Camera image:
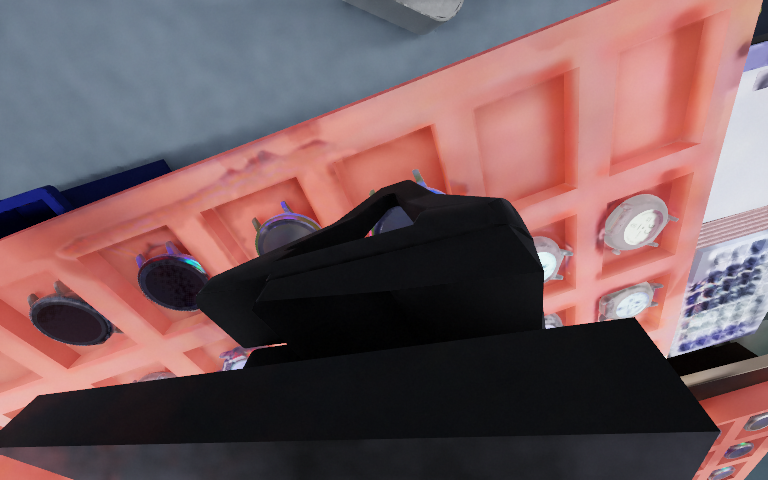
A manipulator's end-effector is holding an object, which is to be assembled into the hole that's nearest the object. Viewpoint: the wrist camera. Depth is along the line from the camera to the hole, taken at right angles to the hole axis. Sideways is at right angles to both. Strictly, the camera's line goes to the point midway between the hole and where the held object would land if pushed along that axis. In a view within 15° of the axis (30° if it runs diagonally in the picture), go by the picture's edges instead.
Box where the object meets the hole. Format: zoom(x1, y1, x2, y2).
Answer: zoom(300, 70, 560, 330)
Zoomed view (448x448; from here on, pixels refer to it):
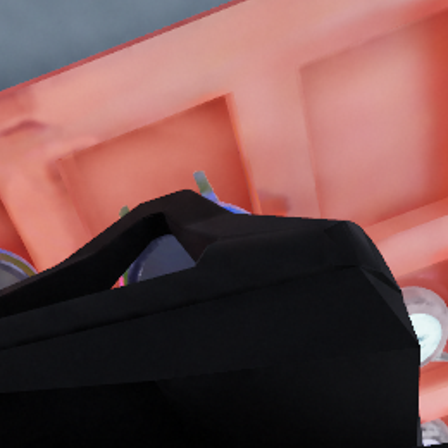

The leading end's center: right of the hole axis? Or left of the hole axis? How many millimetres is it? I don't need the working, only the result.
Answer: right, 1 mm

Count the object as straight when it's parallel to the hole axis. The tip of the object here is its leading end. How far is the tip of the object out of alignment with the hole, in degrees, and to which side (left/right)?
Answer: 7 degrees, right

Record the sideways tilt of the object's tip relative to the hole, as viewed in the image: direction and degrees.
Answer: Right, 7°
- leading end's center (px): (197, 265)
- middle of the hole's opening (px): (175, 224)
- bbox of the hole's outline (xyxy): [51, 89, 277, 332]
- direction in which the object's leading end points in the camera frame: [-0.01, -0.53, 0.85]
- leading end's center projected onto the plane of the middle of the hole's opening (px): (177, 225)
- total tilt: 7°
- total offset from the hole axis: 1 mm
